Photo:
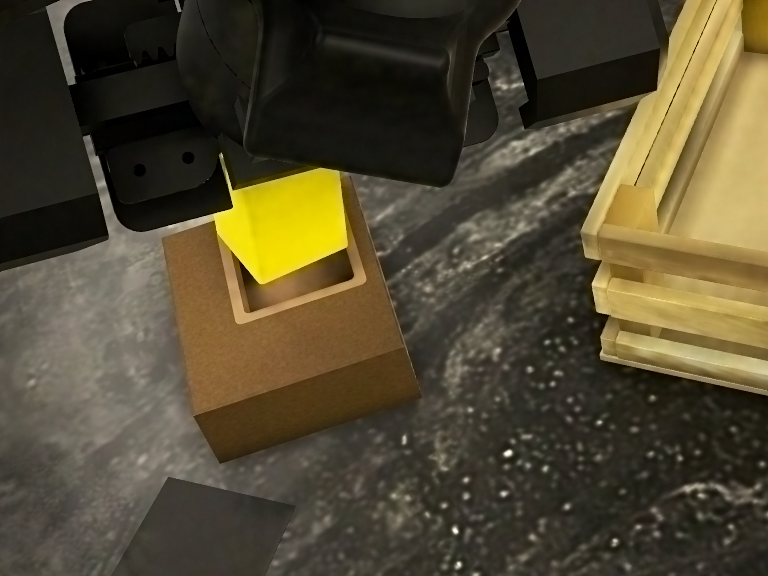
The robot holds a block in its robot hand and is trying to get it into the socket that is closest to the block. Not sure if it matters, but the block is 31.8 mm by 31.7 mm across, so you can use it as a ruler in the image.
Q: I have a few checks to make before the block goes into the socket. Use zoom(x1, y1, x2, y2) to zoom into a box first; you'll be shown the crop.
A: zoom(190, 170, 460, 440)
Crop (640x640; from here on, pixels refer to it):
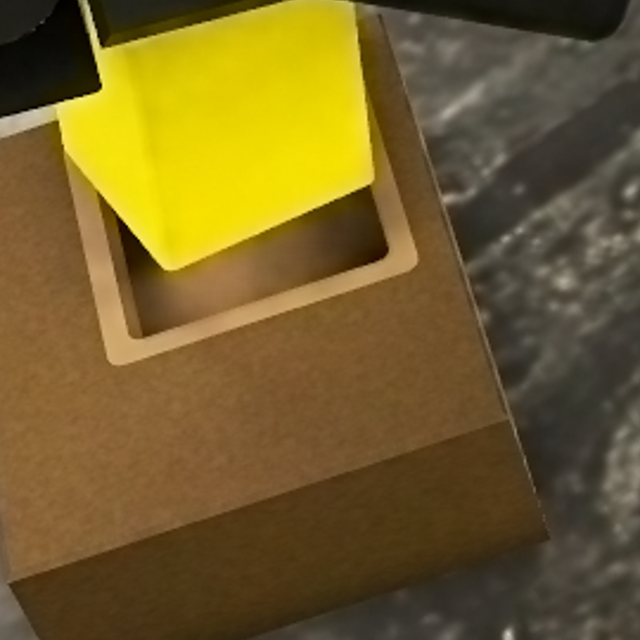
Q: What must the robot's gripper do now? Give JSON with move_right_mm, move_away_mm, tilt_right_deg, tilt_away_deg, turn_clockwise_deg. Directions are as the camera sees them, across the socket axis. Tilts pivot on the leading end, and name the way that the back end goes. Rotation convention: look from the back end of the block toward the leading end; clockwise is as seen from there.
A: {"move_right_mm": 0.2, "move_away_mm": -1.9, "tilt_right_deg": -10, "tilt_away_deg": -4, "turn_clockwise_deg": 19}
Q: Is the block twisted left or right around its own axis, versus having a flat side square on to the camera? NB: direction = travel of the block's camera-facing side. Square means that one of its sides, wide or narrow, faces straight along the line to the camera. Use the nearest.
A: Right
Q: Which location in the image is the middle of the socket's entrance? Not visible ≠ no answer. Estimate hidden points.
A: (235,203)
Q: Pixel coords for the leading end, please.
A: (218,163)
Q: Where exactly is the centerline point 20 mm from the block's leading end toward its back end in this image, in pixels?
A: (199,47)
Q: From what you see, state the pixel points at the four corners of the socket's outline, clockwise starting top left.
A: (88,153), (336,72), (391,256), (130,342)
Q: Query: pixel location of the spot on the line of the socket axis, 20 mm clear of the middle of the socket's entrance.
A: (195,105)
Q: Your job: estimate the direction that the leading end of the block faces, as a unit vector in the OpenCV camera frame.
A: [0.07, 0.74, 0.67]
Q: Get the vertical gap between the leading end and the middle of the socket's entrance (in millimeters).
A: 6 mm
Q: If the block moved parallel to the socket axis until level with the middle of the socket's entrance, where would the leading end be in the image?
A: (230,195)
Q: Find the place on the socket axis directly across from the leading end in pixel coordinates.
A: (222,172)
